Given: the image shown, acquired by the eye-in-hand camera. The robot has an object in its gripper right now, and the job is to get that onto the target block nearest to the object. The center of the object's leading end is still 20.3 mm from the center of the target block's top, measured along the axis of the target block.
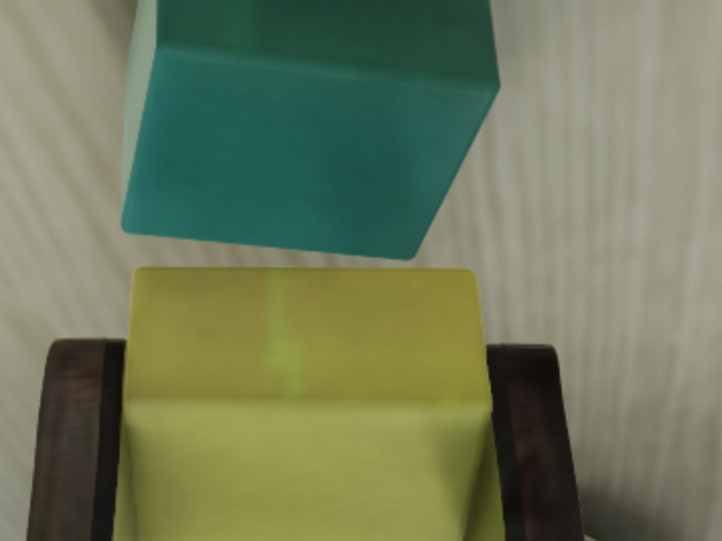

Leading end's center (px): (299, 354)
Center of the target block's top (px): (298, 168)
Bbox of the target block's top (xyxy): [117, 47, 506, 266]
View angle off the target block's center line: 53.0 degrees

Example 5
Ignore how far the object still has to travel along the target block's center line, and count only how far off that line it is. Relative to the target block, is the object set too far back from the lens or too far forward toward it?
Too far back from the lens, 4.0 mm.

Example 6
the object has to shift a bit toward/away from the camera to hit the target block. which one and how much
toward, 4.0 mm

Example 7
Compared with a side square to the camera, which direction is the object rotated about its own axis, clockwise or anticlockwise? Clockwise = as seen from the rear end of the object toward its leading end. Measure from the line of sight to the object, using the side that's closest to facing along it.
Clockwise

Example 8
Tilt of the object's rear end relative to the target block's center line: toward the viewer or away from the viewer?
Toward

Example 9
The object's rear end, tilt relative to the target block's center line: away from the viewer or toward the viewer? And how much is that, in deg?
Toward, 8.2 degrees

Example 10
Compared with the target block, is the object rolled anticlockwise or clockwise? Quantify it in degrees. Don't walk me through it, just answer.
Anticlockwise, 10.3 degrees

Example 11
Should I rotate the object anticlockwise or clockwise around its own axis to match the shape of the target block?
Clockwise

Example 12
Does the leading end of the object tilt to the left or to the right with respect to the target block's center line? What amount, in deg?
Right, 0.4 degrees

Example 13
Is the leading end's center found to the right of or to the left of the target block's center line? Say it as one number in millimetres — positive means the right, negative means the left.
-0.5
